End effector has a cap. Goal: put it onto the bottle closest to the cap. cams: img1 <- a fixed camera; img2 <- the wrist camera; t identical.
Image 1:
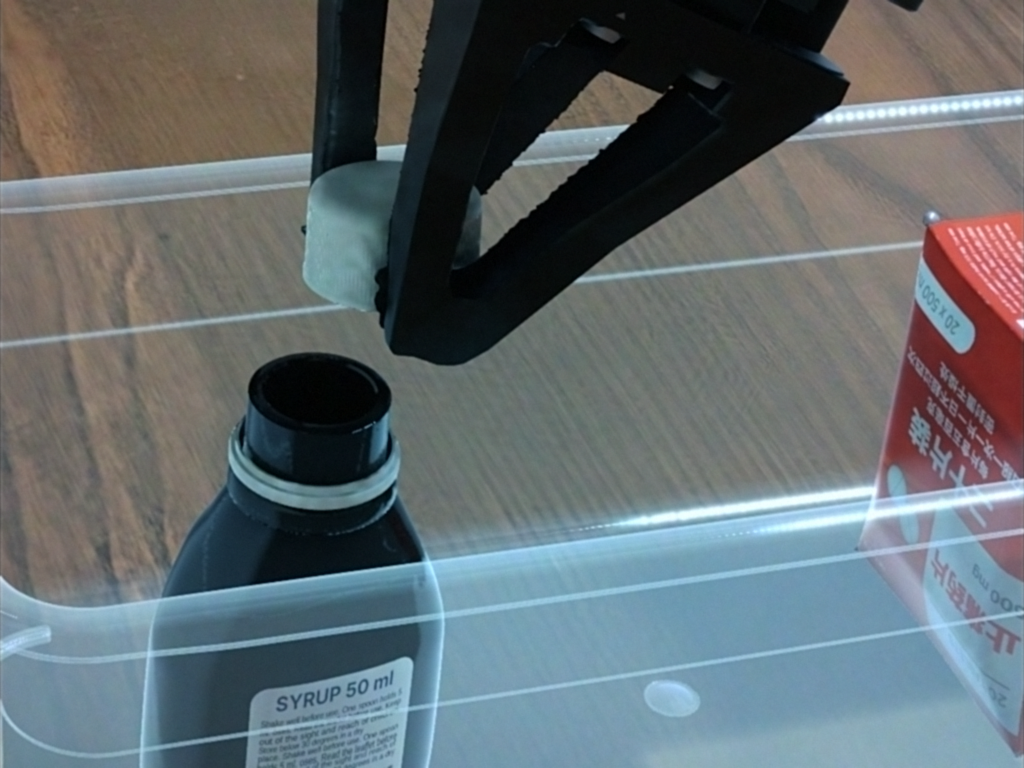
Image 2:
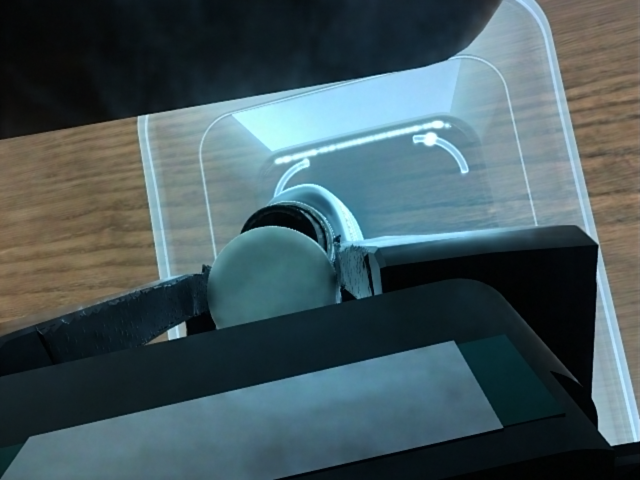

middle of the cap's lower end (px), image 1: [391, 278]
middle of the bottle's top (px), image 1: [320, 390]
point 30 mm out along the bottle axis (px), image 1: [335, 240]
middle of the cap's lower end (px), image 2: [279, 288]
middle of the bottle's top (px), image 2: [277, 245]
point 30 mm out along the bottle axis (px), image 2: [241, 241]
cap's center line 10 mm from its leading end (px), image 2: [274, 290]
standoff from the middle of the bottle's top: 19 mm
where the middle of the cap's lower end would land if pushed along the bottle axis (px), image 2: [296, 284]
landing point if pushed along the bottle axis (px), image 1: [381, 369]

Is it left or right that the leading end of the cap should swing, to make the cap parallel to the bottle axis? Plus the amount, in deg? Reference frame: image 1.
3° left

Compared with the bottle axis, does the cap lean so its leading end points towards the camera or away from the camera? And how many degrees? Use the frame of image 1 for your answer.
9° towards

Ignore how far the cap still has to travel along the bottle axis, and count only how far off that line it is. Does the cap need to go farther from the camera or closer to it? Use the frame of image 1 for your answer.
Closer to the camera, by 8 mm.

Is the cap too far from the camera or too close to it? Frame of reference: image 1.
Too far from the camera, by 8 mm.

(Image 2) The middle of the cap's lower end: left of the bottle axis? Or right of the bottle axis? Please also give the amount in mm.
6 mm right

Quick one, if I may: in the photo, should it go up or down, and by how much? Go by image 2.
Up, 11 mm

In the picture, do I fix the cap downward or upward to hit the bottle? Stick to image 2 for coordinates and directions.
Fix it upward in the picture.
